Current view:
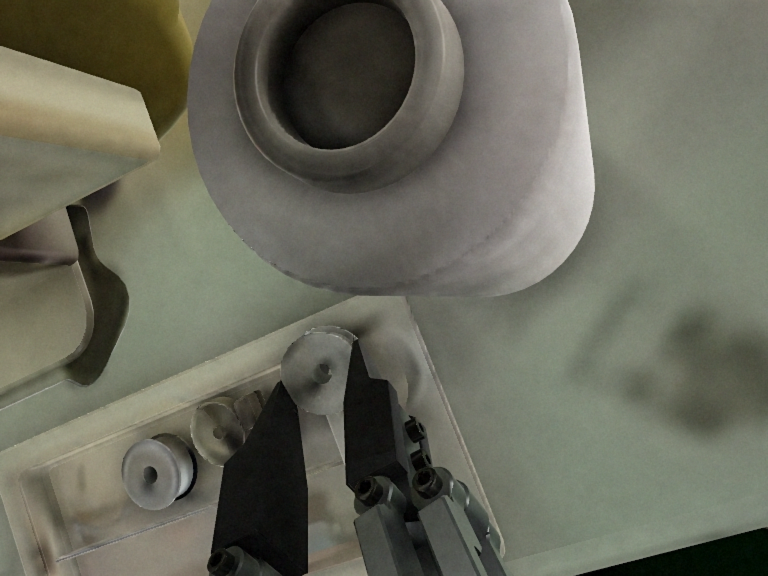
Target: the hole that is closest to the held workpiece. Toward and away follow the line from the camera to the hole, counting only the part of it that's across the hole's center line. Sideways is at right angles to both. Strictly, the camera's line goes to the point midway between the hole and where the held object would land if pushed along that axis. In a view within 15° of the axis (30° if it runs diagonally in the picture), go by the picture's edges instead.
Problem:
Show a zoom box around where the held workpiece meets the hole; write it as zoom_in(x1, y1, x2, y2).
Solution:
zoom_in(180, 210, 440, 470)
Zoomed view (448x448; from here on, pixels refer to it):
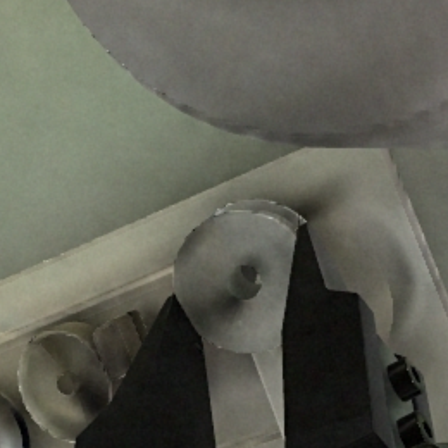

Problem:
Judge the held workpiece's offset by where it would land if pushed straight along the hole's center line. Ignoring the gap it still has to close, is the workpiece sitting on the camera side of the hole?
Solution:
No

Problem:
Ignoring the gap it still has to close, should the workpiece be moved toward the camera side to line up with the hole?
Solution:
Yes

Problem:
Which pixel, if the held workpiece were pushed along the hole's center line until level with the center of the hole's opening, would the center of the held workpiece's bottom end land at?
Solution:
[265, 264]

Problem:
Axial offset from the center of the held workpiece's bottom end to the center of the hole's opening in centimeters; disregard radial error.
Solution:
0.38 cm

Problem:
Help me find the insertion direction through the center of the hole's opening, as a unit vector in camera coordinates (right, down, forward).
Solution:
[0.31, -0.01, 0.95]

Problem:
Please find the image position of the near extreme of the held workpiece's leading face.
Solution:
[319, 239]

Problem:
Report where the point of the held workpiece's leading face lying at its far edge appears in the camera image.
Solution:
[197, 293]

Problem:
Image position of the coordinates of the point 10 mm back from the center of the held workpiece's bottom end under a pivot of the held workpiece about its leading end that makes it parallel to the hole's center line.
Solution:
[234, 274]

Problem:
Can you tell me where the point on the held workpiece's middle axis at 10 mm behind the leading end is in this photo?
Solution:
[244, 282]

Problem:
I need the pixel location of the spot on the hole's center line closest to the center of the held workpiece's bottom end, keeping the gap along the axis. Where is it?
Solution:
[314, 310]

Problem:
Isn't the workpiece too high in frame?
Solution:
Yes

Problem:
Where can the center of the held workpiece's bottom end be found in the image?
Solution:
[257, 266]

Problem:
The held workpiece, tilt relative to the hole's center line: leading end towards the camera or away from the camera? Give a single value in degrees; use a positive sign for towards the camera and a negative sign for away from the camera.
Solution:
-6

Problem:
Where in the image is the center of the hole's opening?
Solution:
[321, 307]

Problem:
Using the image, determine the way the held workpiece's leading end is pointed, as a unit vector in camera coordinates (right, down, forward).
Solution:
[0.14, -0.14, 0.98]

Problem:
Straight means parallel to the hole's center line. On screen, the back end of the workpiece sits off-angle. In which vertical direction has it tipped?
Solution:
Down

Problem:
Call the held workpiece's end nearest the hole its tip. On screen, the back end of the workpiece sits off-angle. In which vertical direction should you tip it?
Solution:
Up
